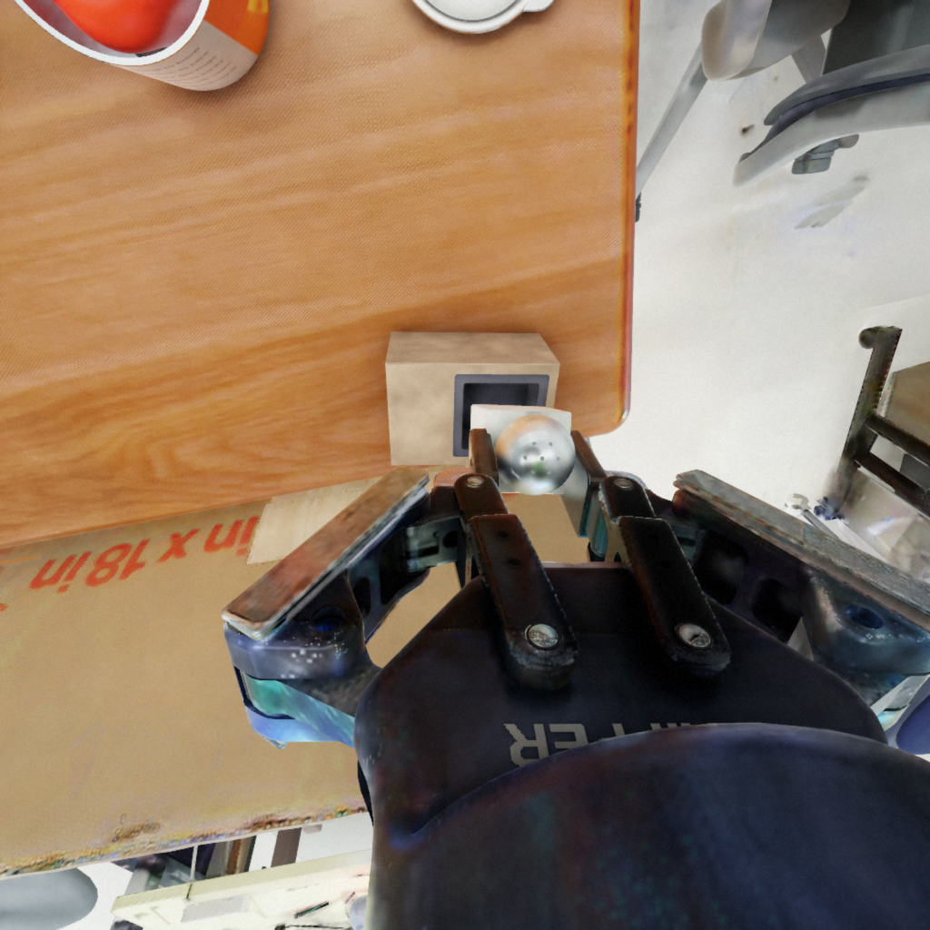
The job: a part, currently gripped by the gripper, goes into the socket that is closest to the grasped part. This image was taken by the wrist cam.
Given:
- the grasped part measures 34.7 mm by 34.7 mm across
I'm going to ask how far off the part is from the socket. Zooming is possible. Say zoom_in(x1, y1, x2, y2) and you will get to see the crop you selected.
zoom_in(350, 300, 670, 620)
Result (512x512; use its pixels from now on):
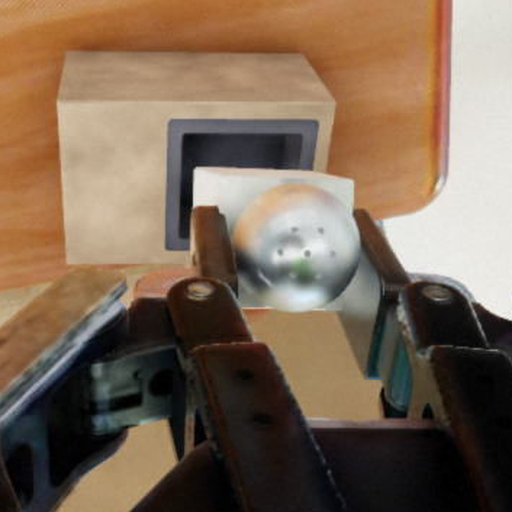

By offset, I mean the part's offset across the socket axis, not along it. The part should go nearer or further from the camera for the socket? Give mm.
Nearer, 7 mm.

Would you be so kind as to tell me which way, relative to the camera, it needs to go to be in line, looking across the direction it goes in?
Toward the camera

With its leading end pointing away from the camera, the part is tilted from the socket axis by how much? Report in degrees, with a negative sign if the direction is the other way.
26

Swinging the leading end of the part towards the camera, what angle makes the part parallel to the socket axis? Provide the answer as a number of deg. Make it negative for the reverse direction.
26

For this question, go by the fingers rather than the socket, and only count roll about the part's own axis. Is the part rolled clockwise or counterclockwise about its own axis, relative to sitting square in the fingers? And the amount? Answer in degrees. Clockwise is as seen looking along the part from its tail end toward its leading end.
clockwise, 1°

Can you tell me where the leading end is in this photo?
[251, 228]

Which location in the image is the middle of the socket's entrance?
[238, 188]

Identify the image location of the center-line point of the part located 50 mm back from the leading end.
[280, 241]

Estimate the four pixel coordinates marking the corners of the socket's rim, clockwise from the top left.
[182, 133], [303, 133], [290, 238], [178, 239]

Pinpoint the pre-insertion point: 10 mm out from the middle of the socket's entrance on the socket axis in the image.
[243, 203]

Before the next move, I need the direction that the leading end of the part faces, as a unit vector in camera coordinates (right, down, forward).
[-0.04, -0.10, 0.99]

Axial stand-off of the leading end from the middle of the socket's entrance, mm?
13 mm

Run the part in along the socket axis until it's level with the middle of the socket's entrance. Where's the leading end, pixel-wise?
[244, 207]

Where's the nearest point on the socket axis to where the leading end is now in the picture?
[245, 209]

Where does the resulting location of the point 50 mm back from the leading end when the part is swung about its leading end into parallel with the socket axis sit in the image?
[283, 334]

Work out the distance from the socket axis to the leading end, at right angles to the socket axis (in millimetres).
7 mm
